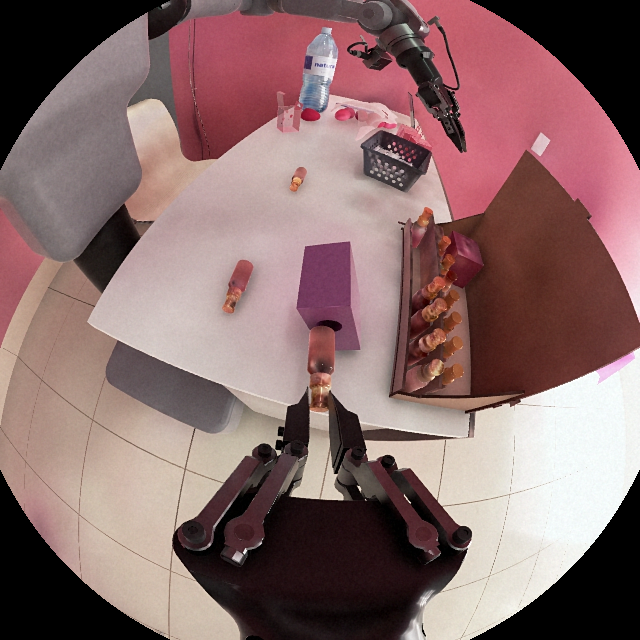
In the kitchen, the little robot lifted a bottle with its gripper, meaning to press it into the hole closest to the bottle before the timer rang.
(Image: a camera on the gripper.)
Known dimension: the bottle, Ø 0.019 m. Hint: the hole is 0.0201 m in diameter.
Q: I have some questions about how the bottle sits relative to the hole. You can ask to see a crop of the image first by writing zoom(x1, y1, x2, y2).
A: zoom(240, 280, 380, 420)
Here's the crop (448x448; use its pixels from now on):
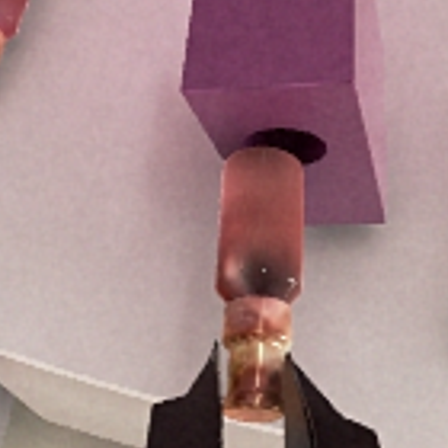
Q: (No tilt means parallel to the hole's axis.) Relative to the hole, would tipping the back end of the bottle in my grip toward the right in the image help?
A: No
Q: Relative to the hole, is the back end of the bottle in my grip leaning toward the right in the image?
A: Yes
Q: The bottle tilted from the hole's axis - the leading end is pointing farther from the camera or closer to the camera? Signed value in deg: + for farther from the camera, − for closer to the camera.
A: 8
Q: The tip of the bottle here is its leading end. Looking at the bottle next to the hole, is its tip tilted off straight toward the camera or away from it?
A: Its tip is tilted off away from the camera.
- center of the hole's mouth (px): [284, 148]
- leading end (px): [263, 165]
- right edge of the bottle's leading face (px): [303, 166]
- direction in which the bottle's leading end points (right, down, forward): [0.04, -0.82, 0.57]
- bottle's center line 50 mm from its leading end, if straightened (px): [248, 380]
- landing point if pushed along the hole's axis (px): [264, 151]
